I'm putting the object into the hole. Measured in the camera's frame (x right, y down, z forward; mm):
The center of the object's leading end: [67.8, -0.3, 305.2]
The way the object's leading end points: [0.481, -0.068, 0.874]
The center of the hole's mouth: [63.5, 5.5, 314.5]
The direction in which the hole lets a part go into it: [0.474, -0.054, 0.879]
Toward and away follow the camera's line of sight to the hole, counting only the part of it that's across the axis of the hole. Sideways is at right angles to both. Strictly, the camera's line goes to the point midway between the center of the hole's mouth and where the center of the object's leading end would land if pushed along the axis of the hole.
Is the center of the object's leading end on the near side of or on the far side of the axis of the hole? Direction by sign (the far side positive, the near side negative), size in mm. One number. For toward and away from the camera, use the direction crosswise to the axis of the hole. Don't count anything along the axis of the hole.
-9.3
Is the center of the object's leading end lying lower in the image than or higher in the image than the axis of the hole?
Higher
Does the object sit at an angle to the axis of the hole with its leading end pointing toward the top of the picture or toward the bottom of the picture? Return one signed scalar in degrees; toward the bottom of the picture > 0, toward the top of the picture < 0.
-1
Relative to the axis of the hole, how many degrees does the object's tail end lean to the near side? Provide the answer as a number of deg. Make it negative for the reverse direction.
-1
